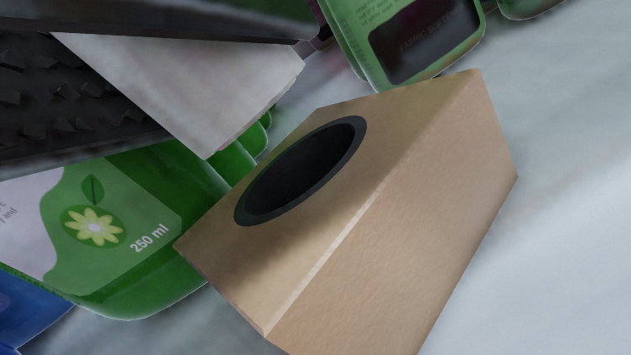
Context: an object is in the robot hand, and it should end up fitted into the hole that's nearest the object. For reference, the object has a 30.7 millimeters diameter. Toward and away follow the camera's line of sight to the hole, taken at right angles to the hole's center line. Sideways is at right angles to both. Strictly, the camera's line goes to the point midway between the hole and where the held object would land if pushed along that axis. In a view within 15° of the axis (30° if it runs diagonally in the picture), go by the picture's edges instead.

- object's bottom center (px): x=258, y=114
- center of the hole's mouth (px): x=298, y=165
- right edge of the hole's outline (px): x=350, y=124
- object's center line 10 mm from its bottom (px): x=219, y=76
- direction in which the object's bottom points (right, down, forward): [0.59, 0.63, 0.50]
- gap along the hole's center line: 14 mm
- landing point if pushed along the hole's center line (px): x=297, y=161

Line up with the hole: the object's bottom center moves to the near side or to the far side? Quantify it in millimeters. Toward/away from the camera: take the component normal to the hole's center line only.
3 mm to the near side

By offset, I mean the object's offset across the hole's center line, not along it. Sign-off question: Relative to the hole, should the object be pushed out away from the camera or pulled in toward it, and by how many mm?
In toward the camera, 3 mm

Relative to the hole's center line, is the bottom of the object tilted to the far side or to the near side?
near side

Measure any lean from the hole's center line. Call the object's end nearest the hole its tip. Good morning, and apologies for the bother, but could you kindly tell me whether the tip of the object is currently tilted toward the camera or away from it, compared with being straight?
Toward

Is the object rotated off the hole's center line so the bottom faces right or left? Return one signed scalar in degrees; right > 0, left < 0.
5
